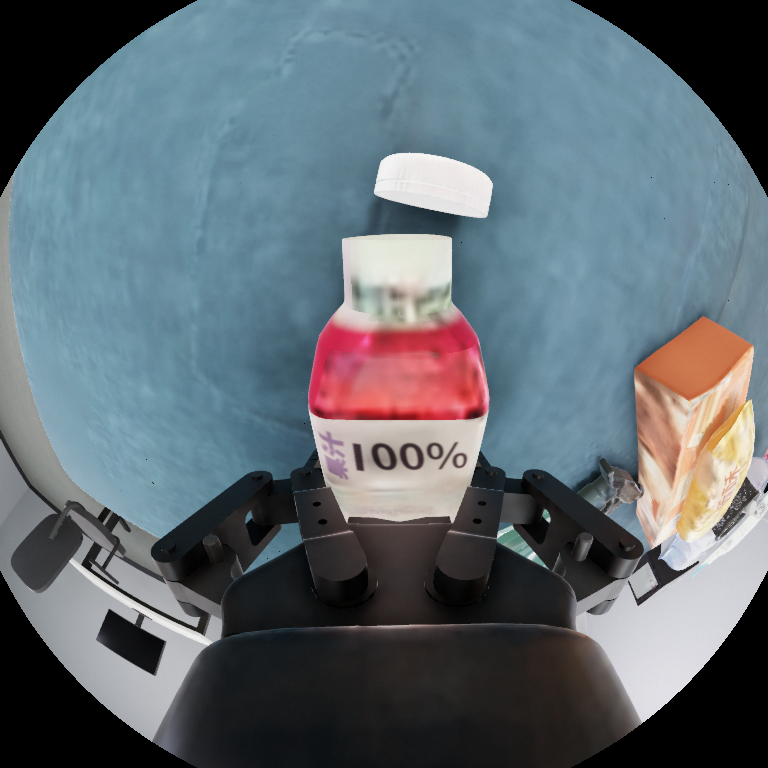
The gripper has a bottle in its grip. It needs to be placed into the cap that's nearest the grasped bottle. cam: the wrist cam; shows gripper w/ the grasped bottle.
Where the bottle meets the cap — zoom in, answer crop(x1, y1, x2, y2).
crop(180, 70, 610, 500)
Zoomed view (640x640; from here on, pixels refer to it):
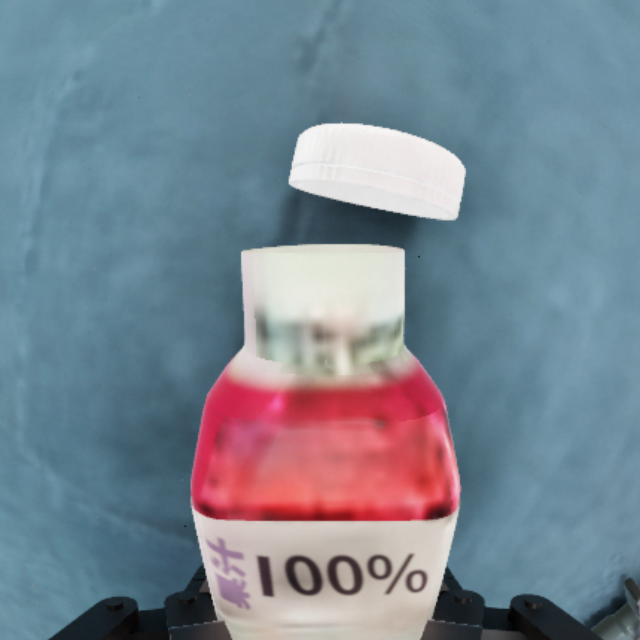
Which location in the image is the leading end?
(322, 246)
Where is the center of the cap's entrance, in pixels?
(373, 198)
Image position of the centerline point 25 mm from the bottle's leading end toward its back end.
(324, 358)
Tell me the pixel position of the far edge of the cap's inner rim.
(369, 205)
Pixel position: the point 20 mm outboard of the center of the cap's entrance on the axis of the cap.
(356, 278)
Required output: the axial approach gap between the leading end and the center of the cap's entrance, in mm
13.9 mm
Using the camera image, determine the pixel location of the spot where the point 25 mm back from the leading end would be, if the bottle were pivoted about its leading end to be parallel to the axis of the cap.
(301, 358)
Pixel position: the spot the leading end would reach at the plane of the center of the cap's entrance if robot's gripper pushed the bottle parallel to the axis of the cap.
(335, 182)
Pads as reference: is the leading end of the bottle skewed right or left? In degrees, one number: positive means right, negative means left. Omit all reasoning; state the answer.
0
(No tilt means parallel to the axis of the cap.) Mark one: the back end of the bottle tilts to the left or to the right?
right
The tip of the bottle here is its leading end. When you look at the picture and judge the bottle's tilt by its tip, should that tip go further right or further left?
The tip should go further right.
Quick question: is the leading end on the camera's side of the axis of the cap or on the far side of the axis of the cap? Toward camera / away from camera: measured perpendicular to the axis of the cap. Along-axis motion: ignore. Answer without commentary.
Camera's side
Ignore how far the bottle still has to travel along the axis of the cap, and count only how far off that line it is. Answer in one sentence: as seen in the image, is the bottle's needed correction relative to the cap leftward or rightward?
Its needed correction is rightward.
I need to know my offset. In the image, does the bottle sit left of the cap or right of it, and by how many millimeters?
Left of it, 8.6 mm
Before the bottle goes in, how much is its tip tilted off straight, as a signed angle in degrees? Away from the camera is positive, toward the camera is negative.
-4°
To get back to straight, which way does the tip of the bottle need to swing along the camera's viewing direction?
Away from the camera
